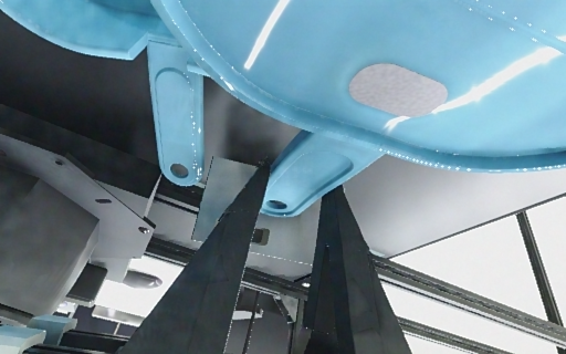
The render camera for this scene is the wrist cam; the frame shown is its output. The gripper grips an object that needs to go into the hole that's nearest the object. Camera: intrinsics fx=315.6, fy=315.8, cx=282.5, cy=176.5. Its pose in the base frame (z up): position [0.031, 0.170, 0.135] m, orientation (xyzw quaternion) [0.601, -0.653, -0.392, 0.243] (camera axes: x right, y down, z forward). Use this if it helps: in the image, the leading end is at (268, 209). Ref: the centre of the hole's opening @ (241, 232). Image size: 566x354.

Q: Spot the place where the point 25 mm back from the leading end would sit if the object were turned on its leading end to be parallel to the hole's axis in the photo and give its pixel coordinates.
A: (274, 205)
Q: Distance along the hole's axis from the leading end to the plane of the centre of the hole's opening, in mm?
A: Unclear from nearly end-on: probably 0 to 9 mm. A side view would help.
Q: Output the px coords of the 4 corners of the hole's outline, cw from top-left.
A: (216, 217), (270, 229), (266, 247), (212, 235)
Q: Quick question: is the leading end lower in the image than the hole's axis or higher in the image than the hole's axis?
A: Higher
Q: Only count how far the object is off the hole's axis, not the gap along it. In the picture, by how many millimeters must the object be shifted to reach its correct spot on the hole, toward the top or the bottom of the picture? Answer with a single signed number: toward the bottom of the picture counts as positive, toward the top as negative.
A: +12.2 mm
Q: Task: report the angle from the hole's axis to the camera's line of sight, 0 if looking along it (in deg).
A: 1.4
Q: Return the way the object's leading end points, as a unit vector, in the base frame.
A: [-0.84, 0.52, -0.15]
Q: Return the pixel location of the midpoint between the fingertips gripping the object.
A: (302, 171)
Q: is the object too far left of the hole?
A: no
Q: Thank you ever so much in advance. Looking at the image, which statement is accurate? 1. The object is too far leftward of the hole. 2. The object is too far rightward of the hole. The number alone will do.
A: 2
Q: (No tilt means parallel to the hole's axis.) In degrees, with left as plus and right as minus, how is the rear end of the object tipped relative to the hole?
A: -12.0°
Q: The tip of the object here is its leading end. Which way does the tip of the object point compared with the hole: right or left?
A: Left
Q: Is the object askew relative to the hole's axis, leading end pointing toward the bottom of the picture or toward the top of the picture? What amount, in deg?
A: 12.4° down
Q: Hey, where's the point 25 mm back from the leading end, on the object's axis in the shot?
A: (284, 194)
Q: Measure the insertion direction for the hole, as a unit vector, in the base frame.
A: [-0.84, 0.36, -0.40]
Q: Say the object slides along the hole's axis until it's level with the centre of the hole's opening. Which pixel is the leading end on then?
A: (267, 209)
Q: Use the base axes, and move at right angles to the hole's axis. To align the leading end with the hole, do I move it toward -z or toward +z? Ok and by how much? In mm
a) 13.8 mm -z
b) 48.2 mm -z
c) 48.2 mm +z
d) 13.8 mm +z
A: d
